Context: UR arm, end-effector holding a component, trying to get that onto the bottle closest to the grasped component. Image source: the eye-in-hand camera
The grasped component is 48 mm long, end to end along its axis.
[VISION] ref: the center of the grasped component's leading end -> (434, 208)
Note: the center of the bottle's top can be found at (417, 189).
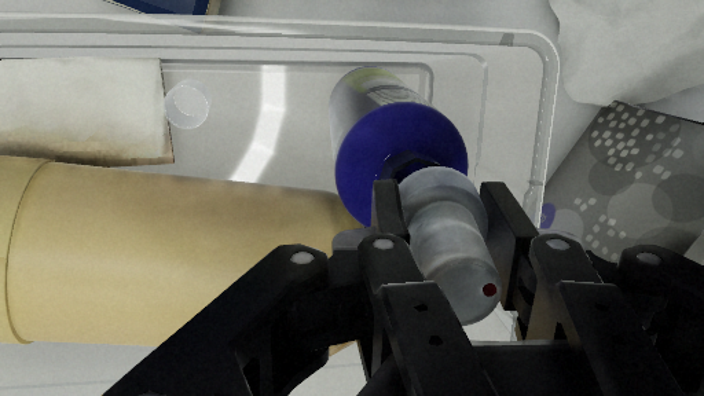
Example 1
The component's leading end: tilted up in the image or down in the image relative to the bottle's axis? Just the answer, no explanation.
up
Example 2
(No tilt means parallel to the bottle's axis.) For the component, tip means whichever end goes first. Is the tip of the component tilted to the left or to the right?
The tip is tilted to the right.
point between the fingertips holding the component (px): (434, 209)
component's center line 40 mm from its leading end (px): (462, 276)
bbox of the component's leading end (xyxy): [389, 166, 479, 248]
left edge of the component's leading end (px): (388, 208)
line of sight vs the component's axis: 26°
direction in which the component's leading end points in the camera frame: [-0.04, -0.39, 0.92]
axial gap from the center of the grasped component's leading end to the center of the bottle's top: 19.4 mm
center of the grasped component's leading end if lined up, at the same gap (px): (433, 208)
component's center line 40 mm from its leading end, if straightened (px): (481, 263)
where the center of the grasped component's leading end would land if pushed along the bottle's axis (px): (418, 189)
